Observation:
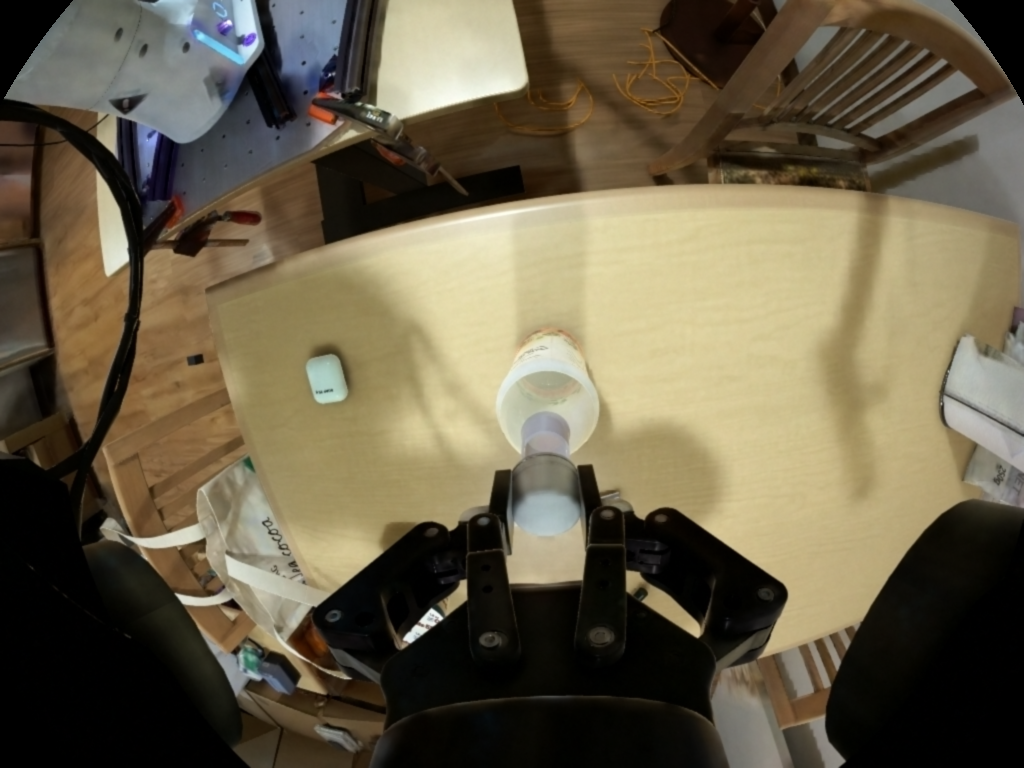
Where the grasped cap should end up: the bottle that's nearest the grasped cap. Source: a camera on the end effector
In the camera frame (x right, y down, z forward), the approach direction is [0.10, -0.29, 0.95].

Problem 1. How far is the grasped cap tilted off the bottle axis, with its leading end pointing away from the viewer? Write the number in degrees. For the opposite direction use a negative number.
-11
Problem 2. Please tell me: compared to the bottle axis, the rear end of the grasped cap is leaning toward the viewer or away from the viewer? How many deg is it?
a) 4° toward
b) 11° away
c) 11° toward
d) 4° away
b
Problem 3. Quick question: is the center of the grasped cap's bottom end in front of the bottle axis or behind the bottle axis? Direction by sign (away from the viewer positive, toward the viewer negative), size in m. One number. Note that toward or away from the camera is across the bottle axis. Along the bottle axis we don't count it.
+0.003
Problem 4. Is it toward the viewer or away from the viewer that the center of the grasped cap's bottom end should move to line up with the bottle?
Toward
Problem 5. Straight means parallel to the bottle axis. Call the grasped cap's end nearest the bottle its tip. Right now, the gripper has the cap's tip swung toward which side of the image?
Left
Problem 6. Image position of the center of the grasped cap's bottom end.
[544, 477]
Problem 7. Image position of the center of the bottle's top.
[545, 453]
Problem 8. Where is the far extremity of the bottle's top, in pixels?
[544, 474]
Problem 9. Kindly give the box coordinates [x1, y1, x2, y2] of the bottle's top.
[521, 430, 570, 474]
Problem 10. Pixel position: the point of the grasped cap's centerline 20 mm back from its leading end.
[545, 508]
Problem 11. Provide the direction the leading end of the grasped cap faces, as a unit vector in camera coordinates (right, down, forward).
[0.04, -0.47, 0.88]
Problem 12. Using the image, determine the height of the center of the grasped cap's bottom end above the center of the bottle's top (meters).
0.019 m
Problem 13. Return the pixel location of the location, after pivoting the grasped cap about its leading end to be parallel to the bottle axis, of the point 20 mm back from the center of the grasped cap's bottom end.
[542, 501]
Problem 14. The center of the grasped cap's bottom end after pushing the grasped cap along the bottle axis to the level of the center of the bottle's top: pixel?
[545, 459]
